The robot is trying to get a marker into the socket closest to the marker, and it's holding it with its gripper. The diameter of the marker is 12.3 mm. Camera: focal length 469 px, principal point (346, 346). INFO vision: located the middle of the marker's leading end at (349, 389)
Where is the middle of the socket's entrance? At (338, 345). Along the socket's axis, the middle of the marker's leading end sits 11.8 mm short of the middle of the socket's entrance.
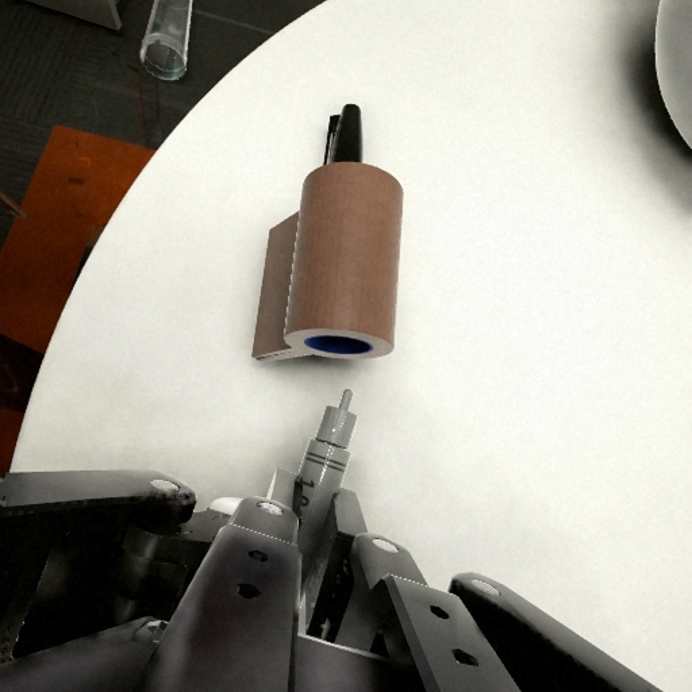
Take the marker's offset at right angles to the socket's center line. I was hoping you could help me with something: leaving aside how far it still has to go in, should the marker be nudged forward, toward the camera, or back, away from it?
forward
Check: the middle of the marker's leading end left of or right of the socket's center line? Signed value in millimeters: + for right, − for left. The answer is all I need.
4.1
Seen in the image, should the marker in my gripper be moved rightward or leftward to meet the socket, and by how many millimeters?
Leftward, 4.1 mm
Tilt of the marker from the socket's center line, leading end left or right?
Right
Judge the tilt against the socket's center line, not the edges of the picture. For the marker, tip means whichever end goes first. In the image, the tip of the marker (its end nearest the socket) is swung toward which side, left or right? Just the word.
right
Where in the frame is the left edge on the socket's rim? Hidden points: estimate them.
(307, 342)
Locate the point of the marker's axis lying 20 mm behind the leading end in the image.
(326, 457)
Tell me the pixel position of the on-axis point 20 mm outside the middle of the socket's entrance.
(332, 415)
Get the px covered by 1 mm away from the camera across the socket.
0.9
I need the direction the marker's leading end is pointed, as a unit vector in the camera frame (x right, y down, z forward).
[0.31, -0.92, 0.25]
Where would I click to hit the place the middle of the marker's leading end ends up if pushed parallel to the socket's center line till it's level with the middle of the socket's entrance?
(352, 349)
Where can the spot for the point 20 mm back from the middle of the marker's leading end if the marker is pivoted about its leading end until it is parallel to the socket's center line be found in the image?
(343, 461)
